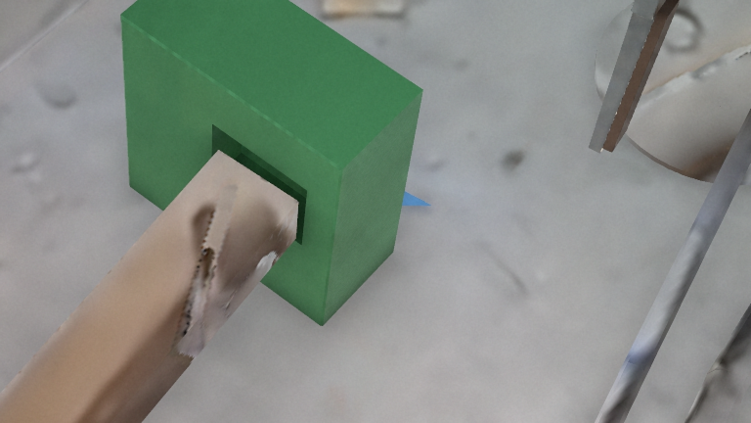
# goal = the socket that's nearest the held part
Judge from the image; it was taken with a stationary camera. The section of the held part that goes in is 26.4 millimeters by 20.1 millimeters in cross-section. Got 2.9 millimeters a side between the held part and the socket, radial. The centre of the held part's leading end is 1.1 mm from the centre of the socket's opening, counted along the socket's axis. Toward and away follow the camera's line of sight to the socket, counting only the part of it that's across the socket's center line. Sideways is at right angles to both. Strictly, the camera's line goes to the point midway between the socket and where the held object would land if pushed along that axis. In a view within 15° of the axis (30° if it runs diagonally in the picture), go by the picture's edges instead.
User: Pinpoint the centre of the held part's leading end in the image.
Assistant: (258, 193)
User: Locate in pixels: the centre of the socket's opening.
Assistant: (257, 185)
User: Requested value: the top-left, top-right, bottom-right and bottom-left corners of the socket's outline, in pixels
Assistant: (212, 123), (307, 190), (301, 245), (211, 180)
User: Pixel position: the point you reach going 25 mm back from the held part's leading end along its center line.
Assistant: (199, 258)
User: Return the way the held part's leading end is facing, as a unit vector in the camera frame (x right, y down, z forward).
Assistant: [0.59, -0.68, 0.43]
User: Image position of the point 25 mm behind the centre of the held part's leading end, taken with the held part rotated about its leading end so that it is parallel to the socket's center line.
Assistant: (196, 252)
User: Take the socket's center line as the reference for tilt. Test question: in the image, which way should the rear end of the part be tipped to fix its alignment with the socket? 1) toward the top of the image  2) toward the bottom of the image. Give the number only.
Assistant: 1
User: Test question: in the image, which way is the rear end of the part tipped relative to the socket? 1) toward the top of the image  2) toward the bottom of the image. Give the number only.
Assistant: 2
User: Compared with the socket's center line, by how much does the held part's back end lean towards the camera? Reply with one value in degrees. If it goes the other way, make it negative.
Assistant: -4
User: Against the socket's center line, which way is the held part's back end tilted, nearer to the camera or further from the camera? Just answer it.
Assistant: Further
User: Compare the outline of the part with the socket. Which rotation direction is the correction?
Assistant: Counterclockwise
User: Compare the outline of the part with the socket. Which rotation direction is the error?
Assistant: Clockwise
